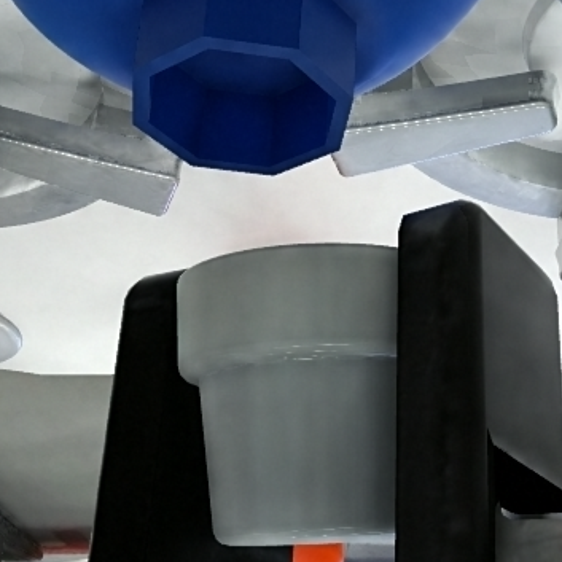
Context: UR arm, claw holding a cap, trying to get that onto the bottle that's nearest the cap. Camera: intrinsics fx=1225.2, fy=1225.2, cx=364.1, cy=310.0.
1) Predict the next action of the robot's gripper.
Tilt the cap's tail end 5° to the left and 16° toward the viewer, pivoting on its leading end. Move the cap 8 mm to the left and 11 mm toward the viewer. Then guide it straight on.
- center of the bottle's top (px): (241, 112)
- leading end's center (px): (315, 276)
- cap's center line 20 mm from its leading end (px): (322, 498)
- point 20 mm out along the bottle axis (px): (223, 317)
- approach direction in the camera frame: [0.02, -0.88, 0.47]
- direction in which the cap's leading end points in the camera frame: [-0.04, -0.98, 0.20]
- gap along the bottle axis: 9 mm
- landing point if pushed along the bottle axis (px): (319, 190)
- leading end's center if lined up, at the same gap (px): (233, 203)
